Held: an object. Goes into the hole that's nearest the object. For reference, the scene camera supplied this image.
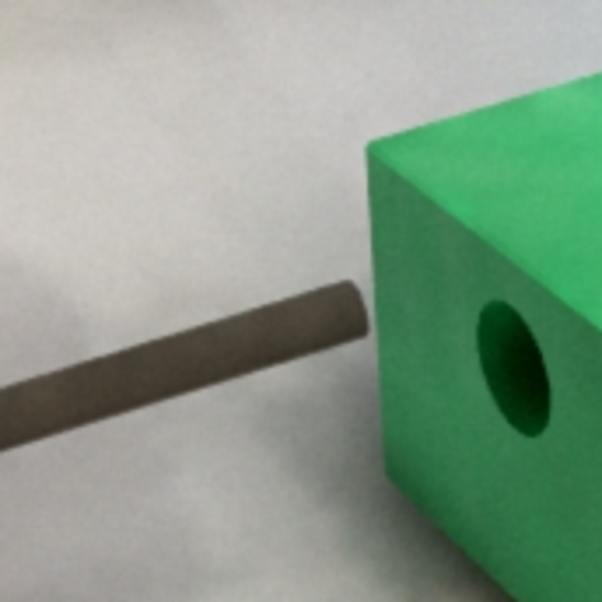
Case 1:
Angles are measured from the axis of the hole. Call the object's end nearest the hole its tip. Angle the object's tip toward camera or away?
away

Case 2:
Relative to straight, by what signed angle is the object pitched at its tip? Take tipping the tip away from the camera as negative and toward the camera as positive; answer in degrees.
+6°

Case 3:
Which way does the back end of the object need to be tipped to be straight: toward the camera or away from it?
The back end needs to be tipped toward the camera.

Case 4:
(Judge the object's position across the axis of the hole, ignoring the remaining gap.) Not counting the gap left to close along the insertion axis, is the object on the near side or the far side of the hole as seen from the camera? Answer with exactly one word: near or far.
far

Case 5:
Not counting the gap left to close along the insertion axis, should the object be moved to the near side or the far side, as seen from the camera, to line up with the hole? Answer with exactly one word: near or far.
near

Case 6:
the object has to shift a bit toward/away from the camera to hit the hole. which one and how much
toward, 1 mm

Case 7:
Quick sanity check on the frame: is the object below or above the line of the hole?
Above
